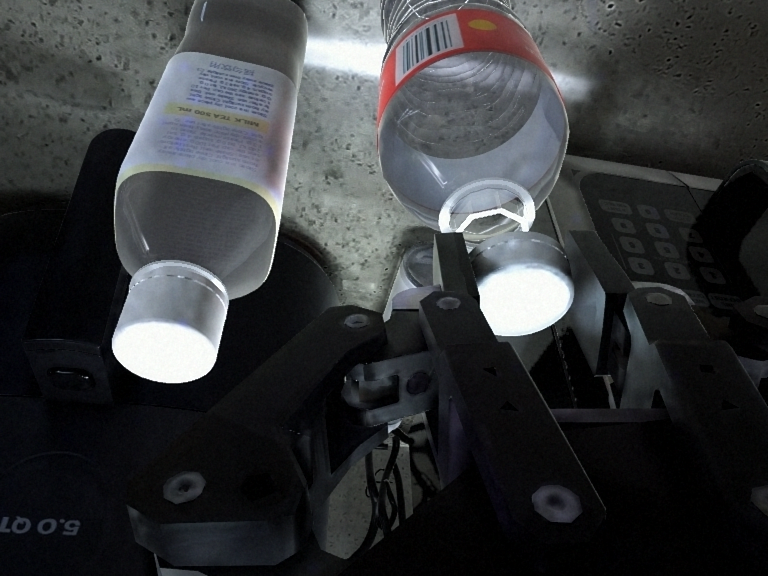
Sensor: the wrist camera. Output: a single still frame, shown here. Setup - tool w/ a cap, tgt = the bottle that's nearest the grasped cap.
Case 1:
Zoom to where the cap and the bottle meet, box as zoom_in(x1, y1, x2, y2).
zoom_in(380, 130, 610, 360)
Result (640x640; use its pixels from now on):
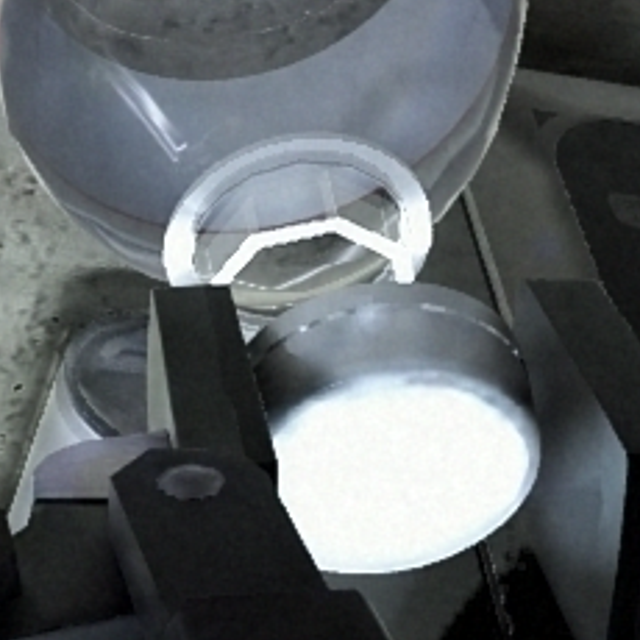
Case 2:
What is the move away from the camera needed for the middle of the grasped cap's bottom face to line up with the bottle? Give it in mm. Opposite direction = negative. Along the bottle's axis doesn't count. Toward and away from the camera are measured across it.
+6.3
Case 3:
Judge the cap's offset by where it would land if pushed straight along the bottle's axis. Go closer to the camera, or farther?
Farther.
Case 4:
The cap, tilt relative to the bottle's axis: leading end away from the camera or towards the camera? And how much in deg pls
0 degrees
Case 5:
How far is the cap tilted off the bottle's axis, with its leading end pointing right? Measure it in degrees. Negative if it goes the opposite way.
+1
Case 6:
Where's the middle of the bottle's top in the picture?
(310, 305)
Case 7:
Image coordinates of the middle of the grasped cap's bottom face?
(369, 392)
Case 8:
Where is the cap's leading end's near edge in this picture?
(346, 282)
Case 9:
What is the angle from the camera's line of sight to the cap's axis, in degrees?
46
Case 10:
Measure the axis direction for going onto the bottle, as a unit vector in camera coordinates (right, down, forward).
[-0.02, -0.72, 0.70]
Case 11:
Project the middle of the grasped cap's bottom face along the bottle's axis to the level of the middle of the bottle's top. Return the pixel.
(336, 252)
